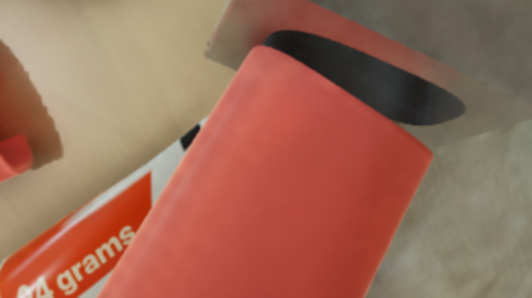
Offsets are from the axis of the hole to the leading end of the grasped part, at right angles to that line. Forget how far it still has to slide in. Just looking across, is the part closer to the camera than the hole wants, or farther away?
farther away

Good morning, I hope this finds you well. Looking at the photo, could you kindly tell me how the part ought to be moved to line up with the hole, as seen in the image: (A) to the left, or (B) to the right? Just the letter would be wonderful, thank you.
B

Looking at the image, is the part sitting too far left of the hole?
Yes

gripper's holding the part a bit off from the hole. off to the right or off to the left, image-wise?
to the left

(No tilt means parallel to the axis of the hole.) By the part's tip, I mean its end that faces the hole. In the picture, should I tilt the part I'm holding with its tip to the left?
Yes

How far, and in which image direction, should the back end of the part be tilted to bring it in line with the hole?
14° to the right
